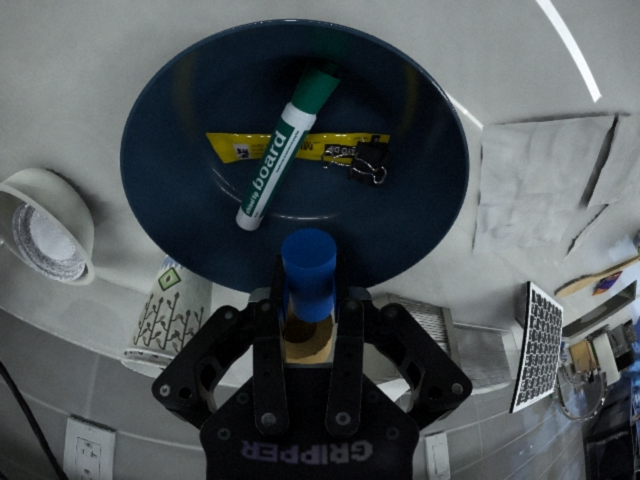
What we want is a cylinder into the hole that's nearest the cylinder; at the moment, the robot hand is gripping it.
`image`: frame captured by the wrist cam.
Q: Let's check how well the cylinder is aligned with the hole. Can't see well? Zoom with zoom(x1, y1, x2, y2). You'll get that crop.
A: zoom(220, 200, 360, 340)
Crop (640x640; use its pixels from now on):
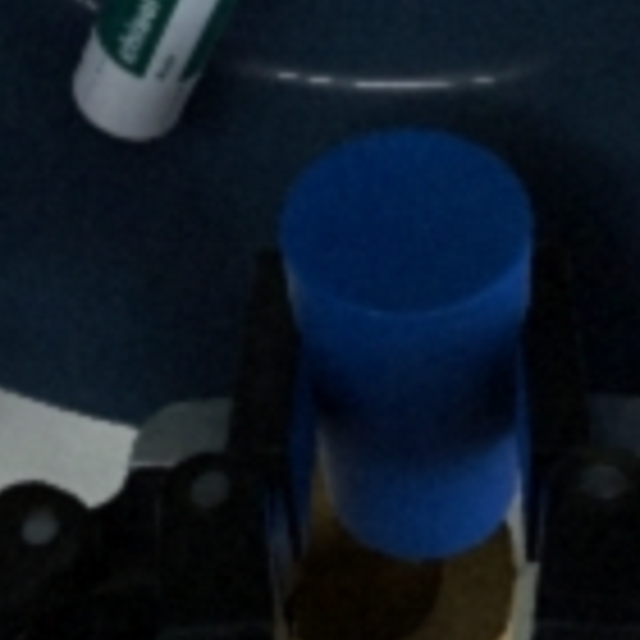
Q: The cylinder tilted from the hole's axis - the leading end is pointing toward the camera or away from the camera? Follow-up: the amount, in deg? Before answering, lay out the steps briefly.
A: If it were straight, the cylinder would be seen about 26° from end-on
It's seen about 30° from end-on
Its rear end leans 30 - 26 = 4° away from the camera, so its leading end points toward the camera
=> Toward, 4 deg
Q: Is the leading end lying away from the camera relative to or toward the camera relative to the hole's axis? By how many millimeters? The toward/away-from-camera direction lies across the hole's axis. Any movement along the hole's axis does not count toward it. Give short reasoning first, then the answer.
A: Leading end at (422, 475), hole at (351, 569)
Gap along the axis ≈ 27.7 mm
Pushed straight in, it lands at (426, 544)
Its miss has a component of 15.6 px away from the camera
Scale that way ≈ 5.3 px/mm
Offset = 15.6 / 5.3 = 2.9 mm
=> Away, 2.9 mm
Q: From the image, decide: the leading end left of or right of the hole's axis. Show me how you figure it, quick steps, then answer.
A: Leading end at (422, 475), hole at (351, 569)
Gap along the axis ≈ 27.7 mm
Pushed straight in, it lands at (426, 544)
Its miss has a component of 77.8 px right
Scale that way ≈ 5.8 px/mm
Offset = 77.8 / 5.8 = 13.4 mm
=> Right
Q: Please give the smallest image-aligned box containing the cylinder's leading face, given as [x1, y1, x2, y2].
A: [326, 396, 518, 561]
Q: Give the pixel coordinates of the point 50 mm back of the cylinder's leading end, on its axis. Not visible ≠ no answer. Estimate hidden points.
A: (408, 271)
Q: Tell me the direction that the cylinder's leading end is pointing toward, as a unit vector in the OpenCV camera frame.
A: [0.01, 0.68, 0.73]
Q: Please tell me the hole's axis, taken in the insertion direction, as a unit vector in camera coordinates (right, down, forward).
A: [0.00, 0.63, 0.78]
